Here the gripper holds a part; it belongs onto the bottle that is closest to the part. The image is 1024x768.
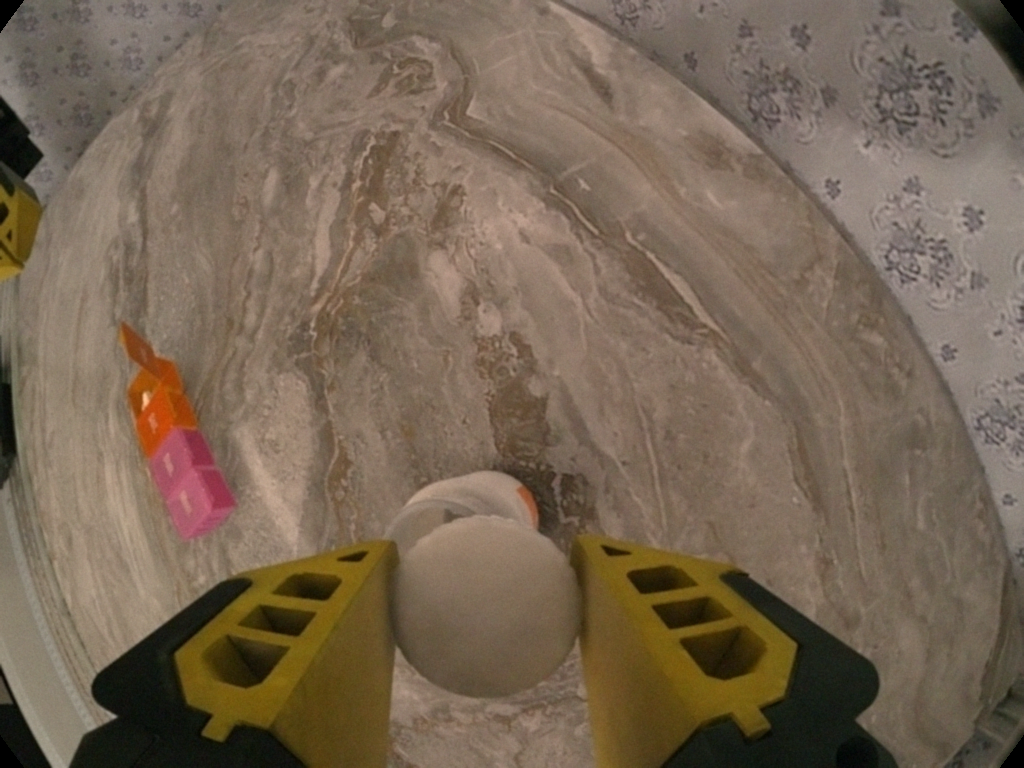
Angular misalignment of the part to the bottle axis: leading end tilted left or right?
left
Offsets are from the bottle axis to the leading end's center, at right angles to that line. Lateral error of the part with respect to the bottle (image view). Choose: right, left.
Right
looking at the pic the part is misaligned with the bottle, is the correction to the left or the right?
to the left
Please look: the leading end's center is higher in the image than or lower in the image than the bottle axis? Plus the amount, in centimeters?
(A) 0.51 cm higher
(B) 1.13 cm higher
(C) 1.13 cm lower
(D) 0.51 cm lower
D
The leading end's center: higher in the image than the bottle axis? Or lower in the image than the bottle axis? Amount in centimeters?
0.51 cm lower
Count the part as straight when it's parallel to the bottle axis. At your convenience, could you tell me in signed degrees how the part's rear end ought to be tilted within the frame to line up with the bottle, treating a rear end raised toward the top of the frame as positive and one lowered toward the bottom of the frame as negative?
-9°
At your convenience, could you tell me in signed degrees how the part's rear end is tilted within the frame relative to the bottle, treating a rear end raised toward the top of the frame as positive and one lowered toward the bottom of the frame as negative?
+9°
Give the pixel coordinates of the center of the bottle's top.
[438, 562]
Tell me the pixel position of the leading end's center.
[485, 599]
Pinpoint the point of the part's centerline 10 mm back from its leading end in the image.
[485, 607]
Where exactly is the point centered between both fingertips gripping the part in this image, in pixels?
[484, 558]
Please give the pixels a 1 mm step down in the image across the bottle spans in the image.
3.5
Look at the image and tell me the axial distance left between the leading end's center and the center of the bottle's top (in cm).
1.21
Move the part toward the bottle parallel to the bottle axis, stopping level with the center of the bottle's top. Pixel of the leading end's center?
[494, 584]
